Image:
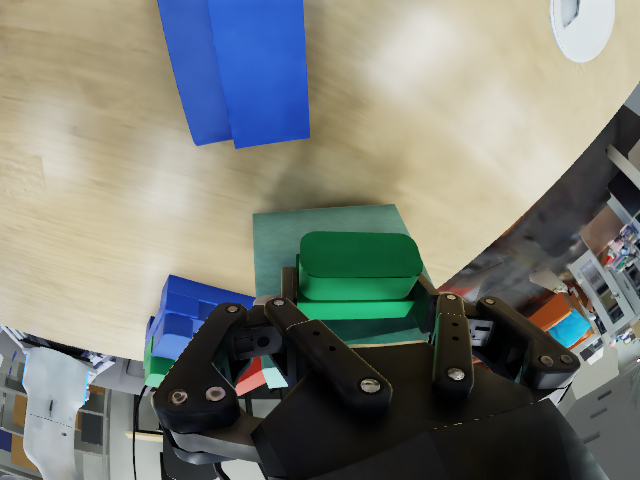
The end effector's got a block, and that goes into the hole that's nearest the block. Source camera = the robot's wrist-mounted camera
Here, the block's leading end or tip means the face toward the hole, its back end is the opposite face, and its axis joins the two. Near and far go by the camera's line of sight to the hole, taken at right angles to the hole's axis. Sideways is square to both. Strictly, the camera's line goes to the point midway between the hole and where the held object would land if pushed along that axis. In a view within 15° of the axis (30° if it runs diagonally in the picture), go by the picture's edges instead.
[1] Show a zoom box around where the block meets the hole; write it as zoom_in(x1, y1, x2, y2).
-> zoom_in(200, 160, 500, 460)
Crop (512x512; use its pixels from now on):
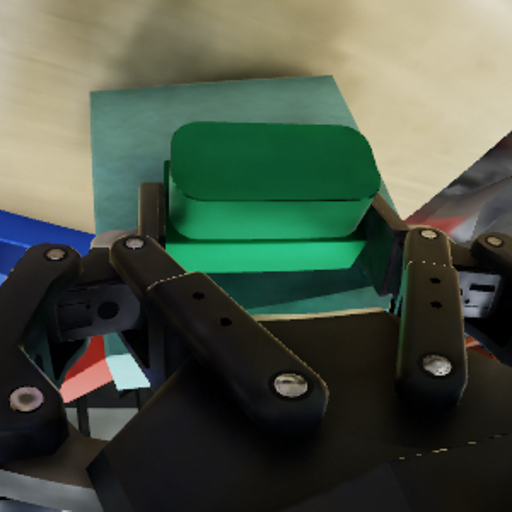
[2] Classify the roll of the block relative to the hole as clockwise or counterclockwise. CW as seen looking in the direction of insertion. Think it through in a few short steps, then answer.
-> Across its leading end, its midline runs from (162, 230) to (342, 229)
Matched to the hole, that would run from (163, 241) to (339, 219)
So it's rolled about 8° clockwise
So: clockwise
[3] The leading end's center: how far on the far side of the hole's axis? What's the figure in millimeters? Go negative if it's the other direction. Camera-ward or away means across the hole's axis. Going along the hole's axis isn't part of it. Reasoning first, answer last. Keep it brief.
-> Leading end at (255, 230), hole at (294, 254)
Gap along the axis ≈ 3.6 mm
Pushed straight in, it lands at (254, 236)
Its miss has a component of 3.5 px away from the camera
Scale that way ≈ 2.47 px/mm
Offset = 3.5 / 2.47 = 1.4 mm
So: +1.4
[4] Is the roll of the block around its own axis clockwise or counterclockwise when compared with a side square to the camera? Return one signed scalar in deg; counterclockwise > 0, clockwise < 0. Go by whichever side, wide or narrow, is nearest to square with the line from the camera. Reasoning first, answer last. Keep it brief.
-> Across its leading end, its midline runs from (162, 230) to (342, 229)
Square to the camera, that would run from (168, 202) to (342, 257)
So it's rolled about 21° counterclockwise
So: +21
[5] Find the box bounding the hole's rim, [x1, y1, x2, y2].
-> [190, 201, 395, 315]
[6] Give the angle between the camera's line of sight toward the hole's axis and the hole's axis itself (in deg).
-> 31 degrees
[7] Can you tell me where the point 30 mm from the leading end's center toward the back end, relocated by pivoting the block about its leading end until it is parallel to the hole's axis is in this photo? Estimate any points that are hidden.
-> (270, 178)
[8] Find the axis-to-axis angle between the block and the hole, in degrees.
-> 1 degree
